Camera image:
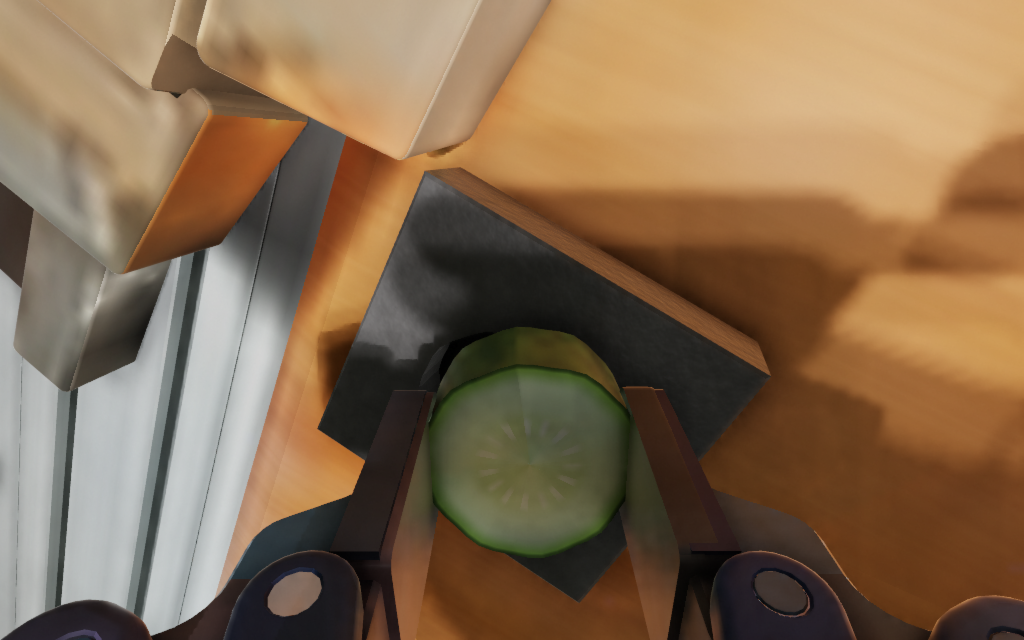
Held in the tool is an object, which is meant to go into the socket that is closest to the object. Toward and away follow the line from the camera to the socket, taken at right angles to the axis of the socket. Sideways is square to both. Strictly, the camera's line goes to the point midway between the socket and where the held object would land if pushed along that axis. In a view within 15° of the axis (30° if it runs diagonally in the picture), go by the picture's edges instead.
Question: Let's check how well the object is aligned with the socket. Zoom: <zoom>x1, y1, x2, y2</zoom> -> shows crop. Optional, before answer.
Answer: <zoom>350, 180, 770, 600</zoom>
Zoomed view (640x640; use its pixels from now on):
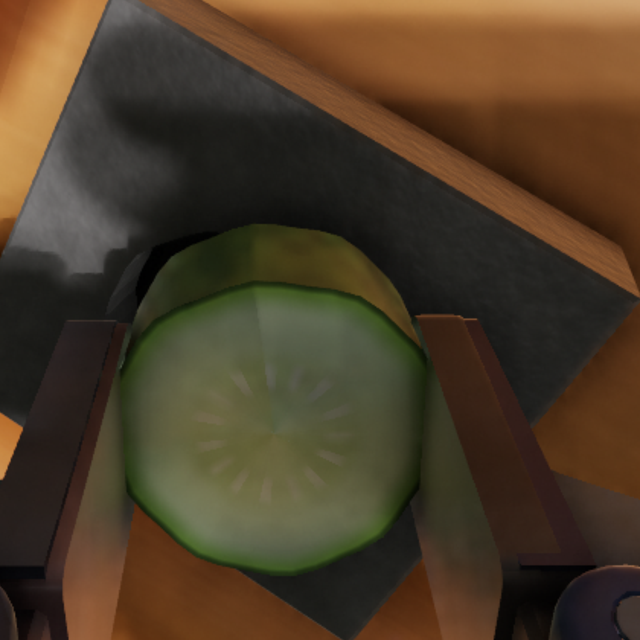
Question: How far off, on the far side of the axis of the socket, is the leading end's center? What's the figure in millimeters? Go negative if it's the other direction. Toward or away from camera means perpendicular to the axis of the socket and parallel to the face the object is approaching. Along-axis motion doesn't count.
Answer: -12
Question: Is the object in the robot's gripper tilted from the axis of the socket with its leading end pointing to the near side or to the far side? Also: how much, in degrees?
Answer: 9 deg to the far side
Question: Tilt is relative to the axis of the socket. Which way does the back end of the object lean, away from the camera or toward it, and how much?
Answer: Toward the camera, 9 degrees.
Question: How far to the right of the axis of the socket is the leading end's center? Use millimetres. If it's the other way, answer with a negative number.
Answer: 5
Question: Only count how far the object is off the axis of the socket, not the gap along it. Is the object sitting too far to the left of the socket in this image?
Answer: No
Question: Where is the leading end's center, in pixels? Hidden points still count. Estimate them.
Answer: (270, 352)
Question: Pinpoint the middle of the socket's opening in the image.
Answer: (228, 356)
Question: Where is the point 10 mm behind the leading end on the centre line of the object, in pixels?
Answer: (272, 389)
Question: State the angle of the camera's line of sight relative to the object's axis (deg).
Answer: 26
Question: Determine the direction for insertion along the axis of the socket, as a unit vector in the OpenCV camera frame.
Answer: [0.29, -0.30, 0.91]
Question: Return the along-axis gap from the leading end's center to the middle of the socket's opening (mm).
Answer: 12
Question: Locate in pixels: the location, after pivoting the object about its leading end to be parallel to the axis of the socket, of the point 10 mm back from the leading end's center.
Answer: (248, 390)
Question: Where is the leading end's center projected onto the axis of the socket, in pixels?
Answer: (202, 396)
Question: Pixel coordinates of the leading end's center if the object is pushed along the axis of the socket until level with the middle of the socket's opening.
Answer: (291, 315)
